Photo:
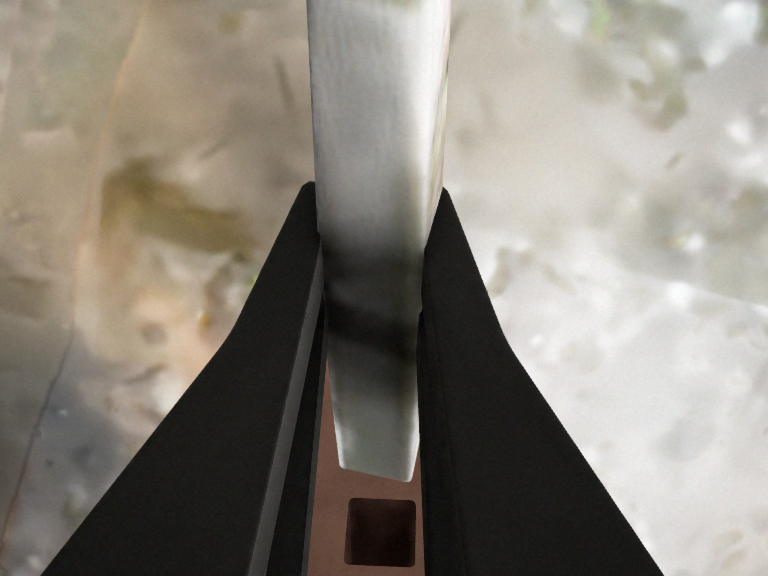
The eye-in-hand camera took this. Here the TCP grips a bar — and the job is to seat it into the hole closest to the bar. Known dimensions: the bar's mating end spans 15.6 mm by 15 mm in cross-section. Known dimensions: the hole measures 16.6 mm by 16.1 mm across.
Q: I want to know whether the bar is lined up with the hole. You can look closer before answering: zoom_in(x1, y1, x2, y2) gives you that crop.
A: zoom_in(180, 176, 580, 576)
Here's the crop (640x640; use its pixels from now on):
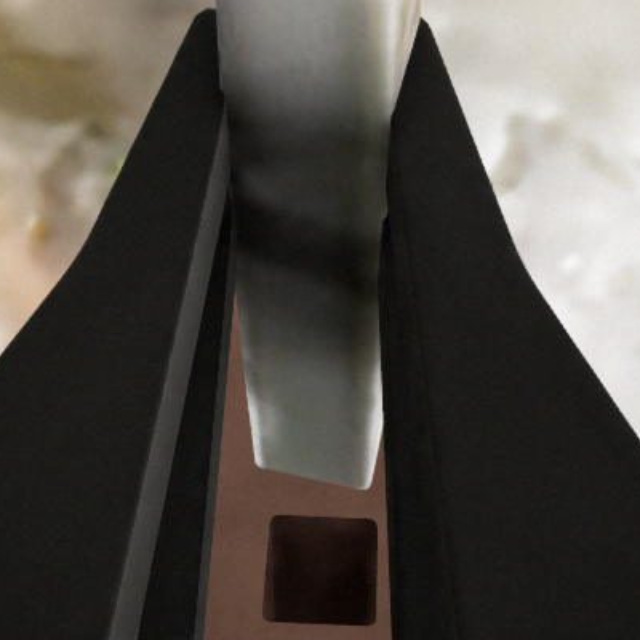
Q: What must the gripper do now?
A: Swing the bar's back end 9° farther from the camera, pivoting on its leading end. Twist it 10° counterclockwise, as seen from its back end. Shift the bar 3.0 mm closer to the camera. Then push it straight in.
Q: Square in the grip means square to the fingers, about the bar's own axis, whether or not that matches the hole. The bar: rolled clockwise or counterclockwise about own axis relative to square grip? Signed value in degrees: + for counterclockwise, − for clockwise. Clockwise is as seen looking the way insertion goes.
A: -12
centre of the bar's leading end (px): (324, 426)
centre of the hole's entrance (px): (321, 569)
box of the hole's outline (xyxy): [261, 514, 378, 626]
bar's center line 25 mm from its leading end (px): (324, 340)
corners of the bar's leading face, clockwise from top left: (282, 361), (393, 384), (369, 494), (253, 469)
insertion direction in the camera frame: [-0.01, 0.65, 0.76]
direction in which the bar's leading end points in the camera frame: [0.00, 0.53, 0.85]
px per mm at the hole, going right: 7.0
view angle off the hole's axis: 26°
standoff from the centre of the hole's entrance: 34.2 mm
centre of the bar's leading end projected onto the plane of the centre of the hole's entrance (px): (322, 549)
